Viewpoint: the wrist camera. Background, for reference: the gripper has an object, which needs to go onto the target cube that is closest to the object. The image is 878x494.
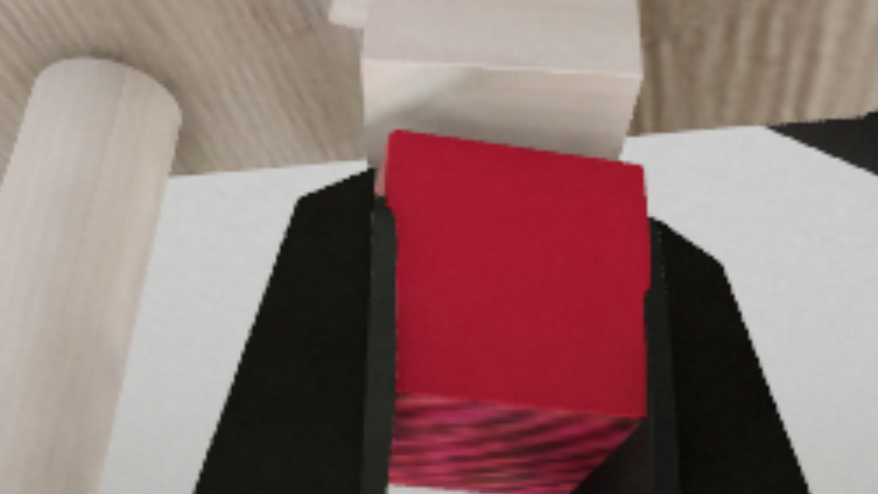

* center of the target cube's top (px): (492, 154)
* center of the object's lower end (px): (490, 214)
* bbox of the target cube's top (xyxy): [358, 63, 646, 229]
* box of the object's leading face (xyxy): [357, 127, 648, 284]
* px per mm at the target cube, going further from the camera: 5.1
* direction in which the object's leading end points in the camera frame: [0.04, -0.87, 0.49]
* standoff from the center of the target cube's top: 4.5 mm
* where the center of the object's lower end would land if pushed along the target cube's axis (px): (491, 184)

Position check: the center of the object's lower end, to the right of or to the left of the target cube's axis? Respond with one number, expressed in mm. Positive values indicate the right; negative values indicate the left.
-0.1

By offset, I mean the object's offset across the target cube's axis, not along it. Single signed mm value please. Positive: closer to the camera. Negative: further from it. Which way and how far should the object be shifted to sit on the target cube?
5.9

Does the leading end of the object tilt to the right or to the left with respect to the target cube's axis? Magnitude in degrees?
left, 1 degree

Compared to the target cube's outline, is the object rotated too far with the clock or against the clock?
with

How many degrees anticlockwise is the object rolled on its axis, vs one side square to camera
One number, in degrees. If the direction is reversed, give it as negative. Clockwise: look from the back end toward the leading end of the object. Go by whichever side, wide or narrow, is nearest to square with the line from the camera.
-13

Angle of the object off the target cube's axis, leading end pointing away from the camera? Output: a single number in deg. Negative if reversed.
-1
